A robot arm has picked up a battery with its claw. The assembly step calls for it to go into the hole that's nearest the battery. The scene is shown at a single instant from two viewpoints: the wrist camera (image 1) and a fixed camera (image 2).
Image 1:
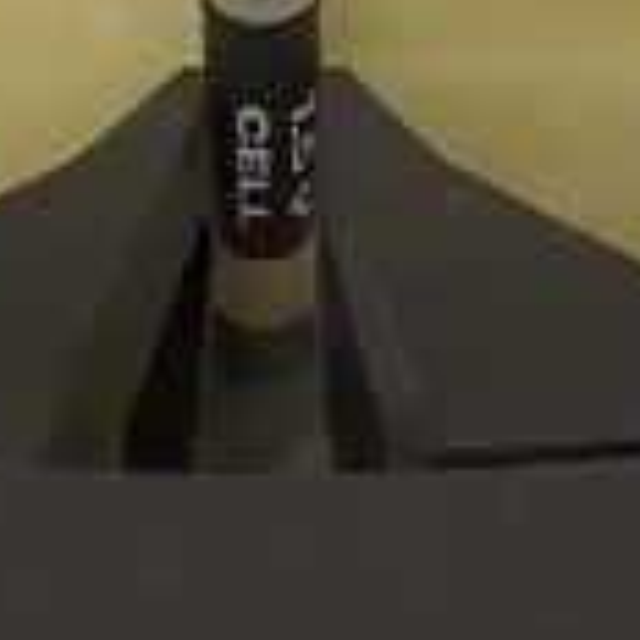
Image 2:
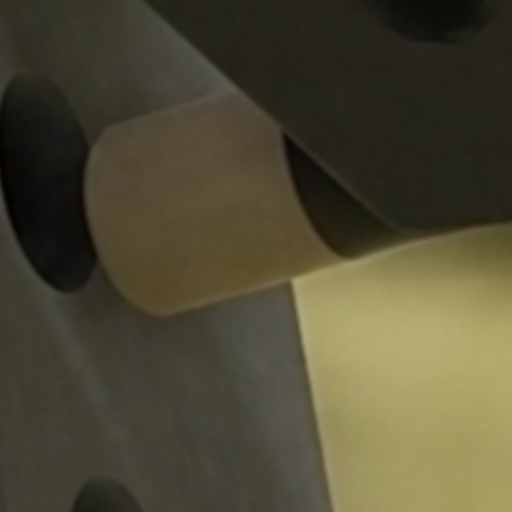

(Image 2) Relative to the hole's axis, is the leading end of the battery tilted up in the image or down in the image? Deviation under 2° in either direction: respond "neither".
Down
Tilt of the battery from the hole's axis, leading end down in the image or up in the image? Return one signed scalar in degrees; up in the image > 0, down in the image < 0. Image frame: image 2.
-4
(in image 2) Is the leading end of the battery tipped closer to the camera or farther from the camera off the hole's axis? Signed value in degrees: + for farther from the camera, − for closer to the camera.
2
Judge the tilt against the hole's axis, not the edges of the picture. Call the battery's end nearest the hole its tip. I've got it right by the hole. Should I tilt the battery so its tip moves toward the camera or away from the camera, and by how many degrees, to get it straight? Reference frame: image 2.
Tip toward the camera, 2°
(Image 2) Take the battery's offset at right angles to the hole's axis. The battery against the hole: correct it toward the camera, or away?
toward the camera
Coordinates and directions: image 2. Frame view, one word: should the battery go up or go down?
up
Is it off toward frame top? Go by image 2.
No
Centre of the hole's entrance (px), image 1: (260, 337)
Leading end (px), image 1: (263, 291)
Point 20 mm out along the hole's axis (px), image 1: (260, 206)
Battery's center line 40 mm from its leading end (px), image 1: (262, 13)
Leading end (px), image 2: (130, 222)
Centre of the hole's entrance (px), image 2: (49, 181)
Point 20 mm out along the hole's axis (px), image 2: (392, 105)
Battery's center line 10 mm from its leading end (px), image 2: (295, 174)
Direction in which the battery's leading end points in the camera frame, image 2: [-0.87, 0.28, 0.39]
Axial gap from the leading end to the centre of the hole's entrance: 3.2 mm
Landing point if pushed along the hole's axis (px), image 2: (76, 234)
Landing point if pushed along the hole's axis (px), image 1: (263, 311)
